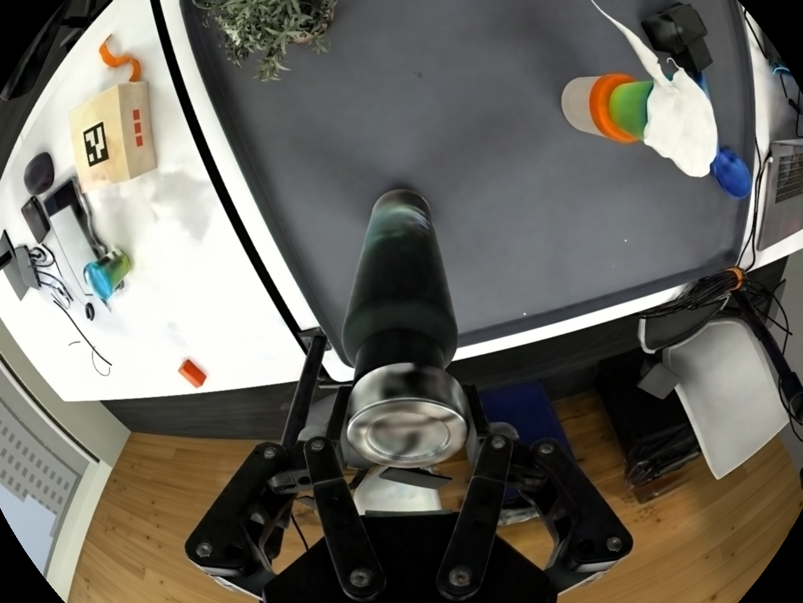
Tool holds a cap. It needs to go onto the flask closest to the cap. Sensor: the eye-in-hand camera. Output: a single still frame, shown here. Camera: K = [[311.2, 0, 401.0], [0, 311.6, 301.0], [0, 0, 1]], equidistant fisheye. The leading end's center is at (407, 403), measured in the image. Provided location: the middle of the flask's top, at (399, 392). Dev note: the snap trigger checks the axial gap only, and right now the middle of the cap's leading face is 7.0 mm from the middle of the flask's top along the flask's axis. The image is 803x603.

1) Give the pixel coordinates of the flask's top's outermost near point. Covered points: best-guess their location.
(399, 359)
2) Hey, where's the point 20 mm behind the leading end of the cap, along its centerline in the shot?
(407, 436)
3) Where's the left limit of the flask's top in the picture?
(352, 391)
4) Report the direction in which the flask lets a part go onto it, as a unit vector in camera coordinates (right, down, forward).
[0.00, -0.58, 0.82]
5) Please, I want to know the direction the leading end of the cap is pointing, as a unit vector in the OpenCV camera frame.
[0.00, -0.50, 0.86]
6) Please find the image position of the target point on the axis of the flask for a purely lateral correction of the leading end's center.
(399, 403)
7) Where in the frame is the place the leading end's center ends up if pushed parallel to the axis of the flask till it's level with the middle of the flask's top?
(407, 393)
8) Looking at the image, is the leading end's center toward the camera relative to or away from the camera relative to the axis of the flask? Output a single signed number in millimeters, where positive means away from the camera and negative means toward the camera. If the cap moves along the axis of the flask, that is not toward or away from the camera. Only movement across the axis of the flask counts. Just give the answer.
0
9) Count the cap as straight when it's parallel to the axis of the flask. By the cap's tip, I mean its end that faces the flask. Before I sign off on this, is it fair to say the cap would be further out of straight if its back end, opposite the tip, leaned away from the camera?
No
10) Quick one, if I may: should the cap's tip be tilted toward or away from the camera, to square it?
Toward
